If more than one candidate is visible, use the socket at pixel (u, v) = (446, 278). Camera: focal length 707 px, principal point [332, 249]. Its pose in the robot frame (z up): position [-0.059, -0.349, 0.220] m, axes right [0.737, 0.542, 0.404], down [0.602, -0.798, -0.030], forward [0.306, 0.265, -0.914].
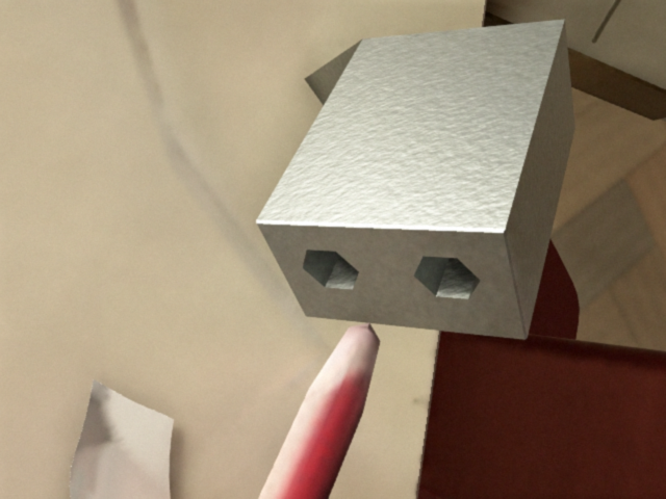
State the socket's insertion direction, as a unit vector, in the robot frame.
[0.00, 0.92, -0.38]
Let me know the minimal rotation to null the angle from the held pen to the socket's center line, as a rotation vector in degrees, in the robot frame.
[-4, 0, 0]
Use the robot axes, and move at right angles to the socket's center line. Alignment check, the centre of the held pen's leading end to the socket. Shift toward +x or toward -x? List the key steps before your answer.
Move to the right ≈ 8.8 mm, along [0.85, 0.20, 0.48]
Move further from the camera ≈ -3.7 mm, along [0.52, -0.33, -0.79]
x: 8.8 × 0.85 + -3.7 × 0.52 = 5.6 mm
Answer: +x
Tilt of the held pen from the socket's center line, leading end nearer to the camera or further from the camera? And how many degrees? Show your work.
If it were straight, the held pen would be seen about 58° from end-on
It's seen about 61° from end-on
Its rear end leans 61 - 58 = 3° further from the camera, so its leading end points nearer to the camera
Answer: 3 degrees nearer
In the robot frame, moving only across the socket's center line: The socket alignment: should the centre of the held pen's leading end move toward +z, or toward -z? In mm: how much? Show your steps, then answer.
Move to the right ≈ 8.8 mm, along [0.85, 0.20, 0.48]
Move further from the camera ≈ -3.7 mm, along [0.52, -0.33, -0.79]
z: 8.8 × 0.48 + -3.7 × -0.79 = 7.1 mm
Answer: 7.1 mm +z
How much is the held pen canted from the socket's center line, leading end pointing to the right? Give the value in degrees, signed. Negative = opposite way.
1
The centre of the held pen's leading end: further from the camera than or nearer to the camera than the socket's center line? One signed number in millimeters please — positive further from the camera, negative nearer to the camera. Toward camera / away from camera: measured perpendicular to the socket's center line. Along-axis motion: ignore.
3.7
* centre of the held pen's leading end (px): [369, 322]
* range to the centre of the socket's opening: 11.3 cm
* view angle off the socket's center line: 52 degrees
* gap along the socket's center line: 10.5 mm
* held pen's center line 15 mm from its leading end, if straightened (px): [336, 405]
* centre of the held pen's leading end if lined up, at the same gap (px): [428, 330]
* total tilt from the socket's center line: 4 degrees
